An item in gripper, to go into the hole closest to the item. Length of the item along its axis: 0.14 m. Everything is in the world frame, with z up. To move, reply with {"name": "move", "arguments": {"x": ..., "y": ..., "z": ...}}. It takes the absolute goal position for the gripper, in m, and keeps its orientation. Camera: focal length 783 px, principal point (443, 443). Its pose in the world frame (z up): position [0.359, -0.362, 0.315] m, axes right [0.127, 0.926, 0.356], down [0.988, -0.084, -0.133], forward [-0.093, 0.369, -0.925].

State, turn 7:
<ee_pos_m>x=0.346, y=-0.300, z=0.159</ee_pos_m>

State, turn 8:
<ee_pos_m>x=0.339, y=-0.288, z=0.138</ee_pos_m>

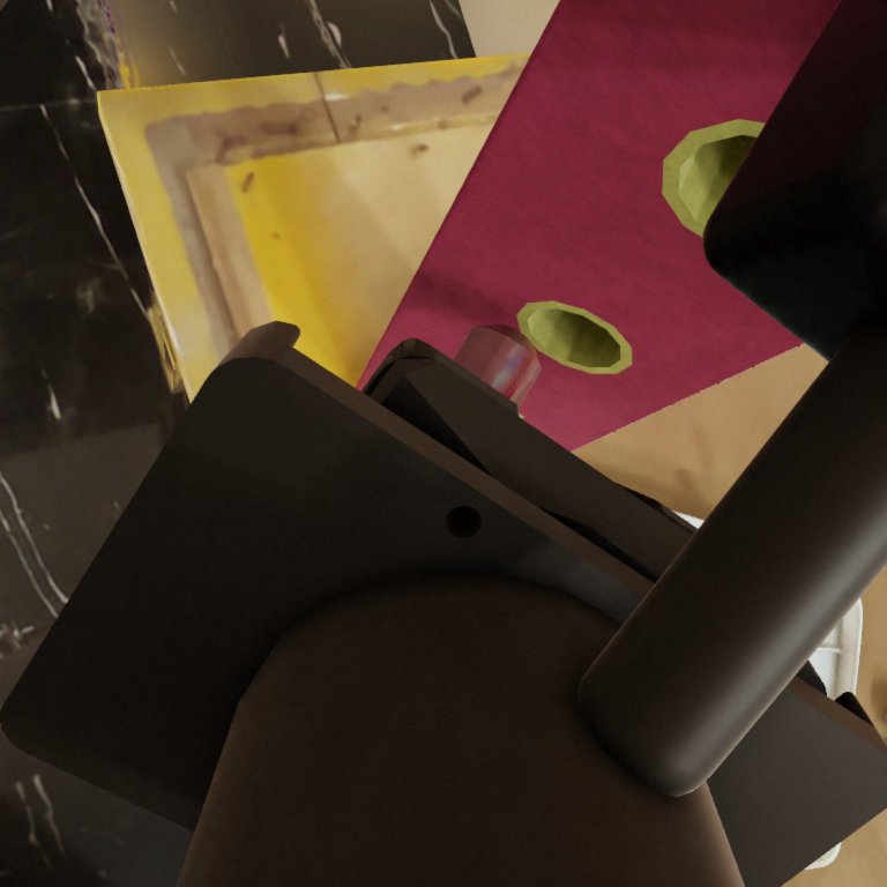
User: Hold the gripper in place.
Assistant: {"name": "move", "arguments": {"x": 0.339, "y": -0.288, "z": 0.138}}
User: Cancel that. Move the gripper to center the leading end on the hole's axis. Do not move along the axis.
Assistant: {"name": "move", "arguments": {"x": 0.347, "y": -0.277, "z": 0.141}}
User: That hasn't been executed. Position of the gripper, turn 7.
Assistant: x=0.346, y=-0.300, z=0.159
